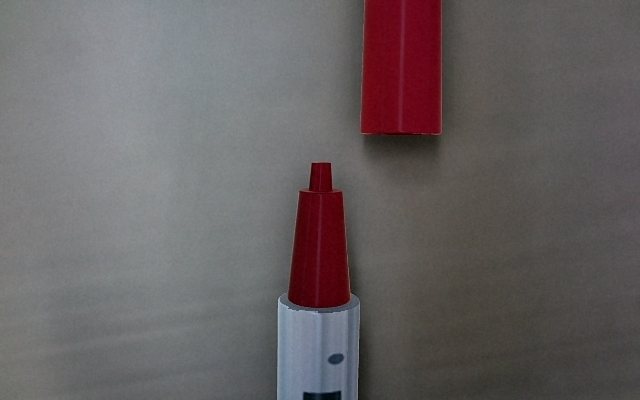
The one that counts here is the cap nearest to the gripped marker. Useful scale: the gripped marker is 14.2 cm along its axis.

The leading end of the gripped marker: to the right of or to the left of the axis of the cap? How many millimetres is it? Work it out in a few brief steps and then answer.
Leading end at (321, 162), cap at (400, 134)
Gap along the axis ≈ 5.5 mm
Pushed straight in, it lands at (321, 131)
Its miss has a component of 78.7 px left
Scale that way ≈ 5.18 px/mm
Offset = 78.7 / 5.18 = 15.2 mm
So: 15.2 mm left

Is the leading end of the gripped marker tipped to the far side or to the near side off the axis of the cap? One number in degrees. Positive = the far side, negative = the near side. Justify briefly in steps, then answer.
If it were straight, the gripped marker would be seen about 92° from end-on
It's seen about 95° from end-on
Its tail end leans 95 - 92 = 3° to the far side, so its leading end points to the near side
So: -3
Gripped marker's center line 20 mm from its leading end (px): (319, 269)
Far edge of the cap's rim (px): (398, 134)
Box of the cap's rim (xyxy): [365, 133, 435, 134]
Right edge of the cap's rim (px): (435, 134)
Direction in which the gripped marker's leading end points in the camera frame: [0.02, -0.99, -0.15]
